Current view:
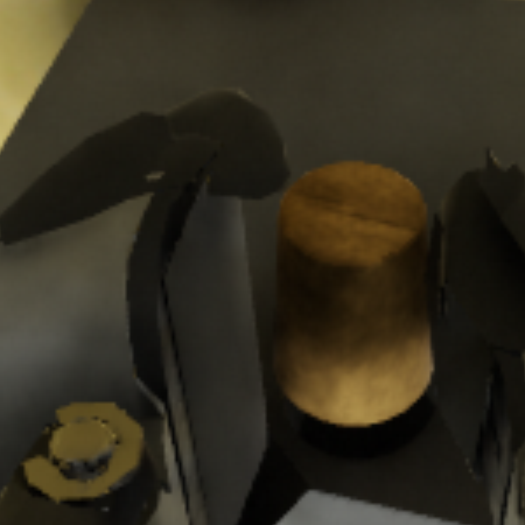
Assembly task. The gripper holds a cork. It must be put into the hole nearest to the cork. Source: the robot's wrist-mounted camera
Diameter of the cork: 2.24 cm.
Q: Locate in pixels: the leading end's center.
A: [353, 358]
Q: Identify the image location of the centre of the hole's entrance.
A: [359, 384]
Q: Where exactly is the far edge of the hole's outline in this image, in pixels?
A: [346, 317]
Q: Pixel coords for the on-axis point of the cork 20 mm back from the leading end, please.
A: [352, 266]
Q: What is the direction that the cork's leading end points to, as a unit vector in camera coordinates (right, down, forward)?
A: [0.02, 0.70, 0.71]
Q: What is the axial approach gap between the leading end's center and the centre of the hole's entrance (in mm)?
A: 7.9
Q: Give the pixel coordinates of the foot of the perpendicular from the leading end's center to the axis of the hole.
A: [354, 358]
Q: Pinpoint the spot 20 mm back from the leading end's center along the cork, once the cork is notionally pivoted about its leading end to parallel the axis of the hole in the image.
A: [337, 280]
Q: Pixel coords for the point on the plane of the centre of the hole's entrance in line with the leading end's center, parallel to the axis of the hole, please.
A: [358, 384]
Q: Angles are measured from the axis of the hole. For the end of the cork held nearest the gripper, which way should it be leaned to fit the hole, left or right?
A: left
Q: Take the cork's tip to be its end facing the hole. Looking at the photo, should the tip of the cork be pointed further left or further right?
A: It should be pointed further right.
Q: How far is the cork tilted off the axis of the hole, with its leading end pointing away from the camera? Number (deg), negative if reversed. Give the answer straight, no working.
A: -5
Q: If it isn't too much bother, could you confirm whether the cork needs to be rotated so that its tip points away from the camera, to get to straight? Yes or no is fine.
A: Yes
